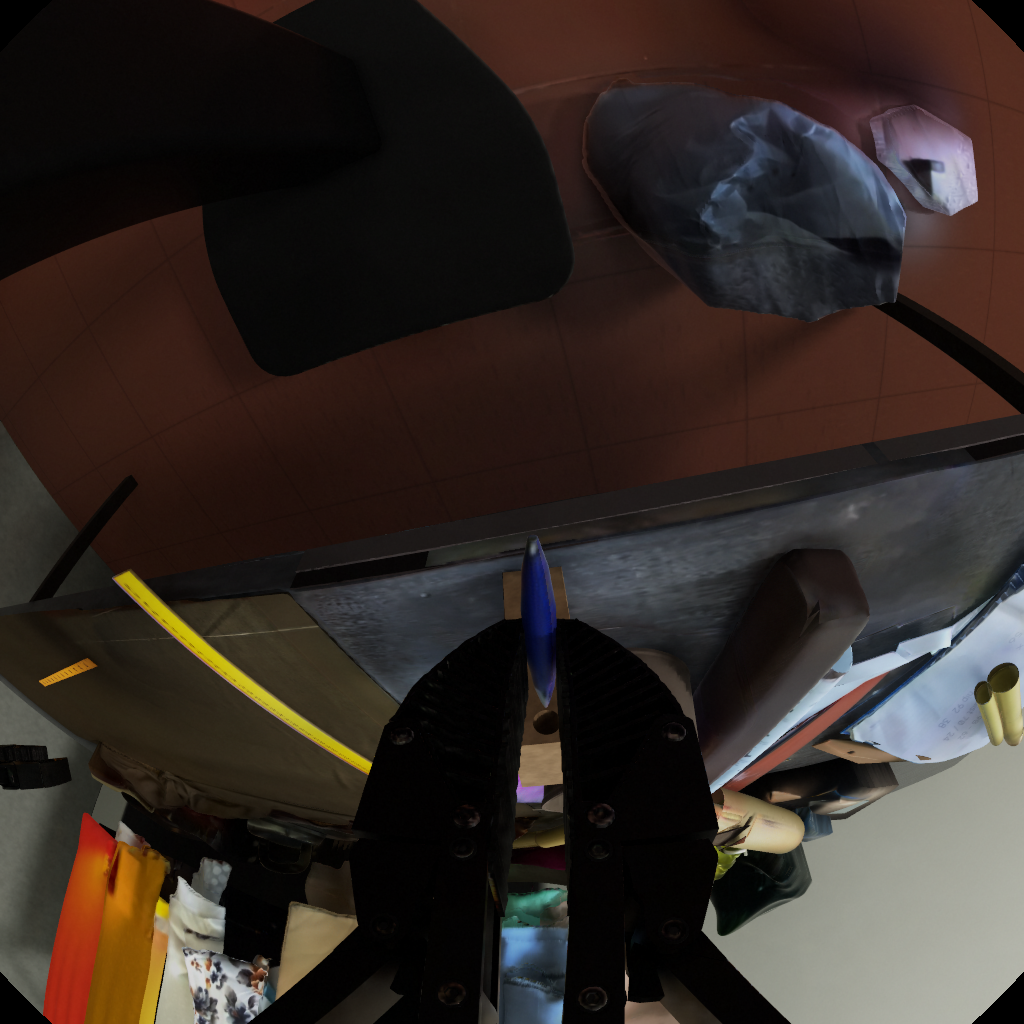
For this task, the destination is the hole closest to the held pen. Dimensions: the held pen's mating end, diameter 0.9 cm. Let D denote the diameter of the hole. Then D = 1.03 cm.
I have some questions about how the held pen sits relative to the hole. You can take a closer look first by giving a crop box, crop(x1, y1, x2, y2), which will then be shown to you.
crop(490, 660, 600, 770)
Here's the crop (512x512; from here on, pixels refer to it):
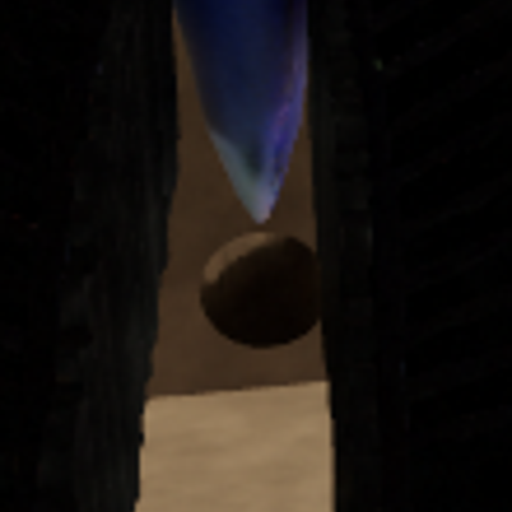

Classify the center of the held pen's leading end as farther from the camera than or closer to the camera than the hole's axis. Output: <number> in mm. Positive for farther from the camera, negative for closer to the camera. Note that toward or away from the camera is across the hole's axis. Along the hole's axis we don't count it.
4

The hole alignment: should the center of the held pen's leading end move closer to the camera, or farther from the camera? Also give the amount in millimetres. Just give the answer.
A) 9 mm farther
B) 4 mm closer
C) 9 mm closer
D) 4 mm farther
B

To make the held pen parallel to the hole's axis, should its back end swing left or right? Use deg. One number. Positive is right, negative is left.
0
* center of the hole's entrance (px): [264, 289]
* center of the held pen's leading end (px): [260, 214]
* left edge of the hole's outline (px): [199, 295]
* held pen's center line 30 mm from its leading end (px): [247, 27]
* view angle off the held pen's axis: 25°
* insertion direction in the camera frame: [0.09, 0.76, 0.64]
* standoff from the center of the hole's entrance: 6 mm
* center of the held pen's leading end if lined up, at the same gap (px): [261, 256]
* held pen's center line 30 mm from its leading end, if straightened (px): [243, 20]
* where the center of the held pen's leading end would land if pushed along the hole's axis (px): [263, 249]
